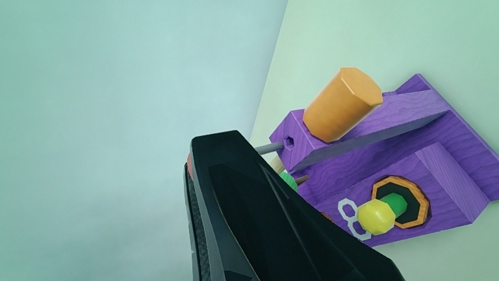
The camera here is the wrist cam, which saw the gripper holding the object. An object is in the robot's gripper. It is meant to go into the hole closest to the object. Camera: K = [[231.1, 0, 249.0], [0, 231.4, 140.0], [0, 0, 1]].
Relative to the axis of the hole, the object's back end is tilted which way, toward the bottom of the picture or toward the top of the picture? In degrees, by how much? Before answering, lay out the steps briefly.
Leading end at (282, 144)
10 mm back along its center line: (267, 148)
If it were straight, that would be at (267, 148)
The difference has a component of 0.2 px toward the bottom of the picture
At about 2.06 px/mm, that's 0.2 / 2.06 = 0.1 mm
Its back end leans asin(0.1 / 10) = 1° that way, so its leading end points toward the top of the picture
Final answer: 1° down
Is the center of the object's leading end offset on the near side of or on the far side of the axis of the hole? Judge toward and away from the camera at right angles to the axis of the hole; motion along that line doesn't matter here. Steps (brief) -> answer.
Leading end at (282, 144), hole at (288, 143)
Gap along the axis ≈ 0.5 mm
Pushed straight in, it lands at (283, 144)
Its miss has a component of 5.8 px to the far side
Scale that way ≈ 1.32 px/mm
Offset = 5.8 / 1.32 = 4.4 mm
Final answer: Far side
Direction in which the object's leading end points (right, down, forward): [0.83, -0.19, 0.53]
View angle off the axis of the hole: 48°
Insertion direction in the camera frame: [0.83, -0.18, 0.53]
